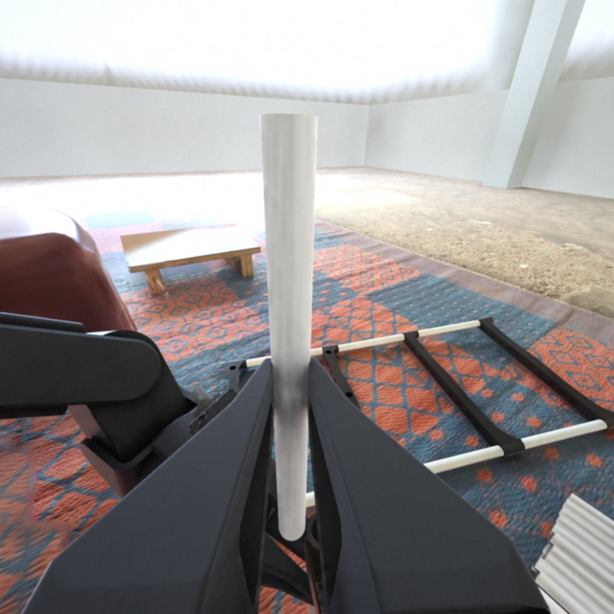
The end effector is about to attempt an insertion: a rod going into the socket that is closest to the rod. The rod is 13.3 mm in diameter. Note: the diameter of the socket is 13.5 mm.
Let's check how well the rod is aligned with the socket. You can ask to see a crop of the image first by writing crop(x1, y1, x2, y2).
crop(220, 470, 360, 610)
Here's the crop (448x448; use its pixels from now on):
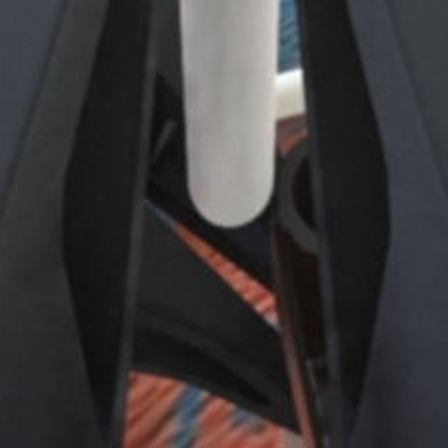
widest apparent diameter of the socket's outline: 93 px
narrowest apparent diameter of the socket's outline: 79 px
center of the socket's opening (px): (332, 190)
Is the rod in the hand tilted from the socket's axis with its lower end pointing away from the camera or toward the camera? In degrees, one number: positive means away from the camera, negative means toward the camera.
-2
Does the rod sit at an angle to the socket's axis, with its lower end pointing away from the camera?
no
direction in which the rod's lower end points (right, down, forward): [-0.02, 0.88, 0.47]
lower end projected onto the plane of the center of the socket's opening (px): (231, 214)
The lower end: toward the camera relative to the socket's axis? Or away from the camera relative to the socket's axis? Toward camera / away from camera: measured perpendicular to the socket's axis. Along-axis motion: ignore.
toward
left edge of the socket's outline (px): (292, 188)
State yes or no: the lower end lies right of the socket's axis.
no
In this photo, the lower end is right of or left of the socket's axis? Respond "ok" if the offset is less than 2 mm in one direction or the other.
left
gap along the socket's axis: 11.8 mm
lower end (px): (231, 177)
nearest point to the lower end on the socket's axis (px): (335, 154)
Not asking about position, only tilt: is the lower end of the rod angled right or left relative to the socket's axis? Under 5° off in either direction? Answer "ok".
ok
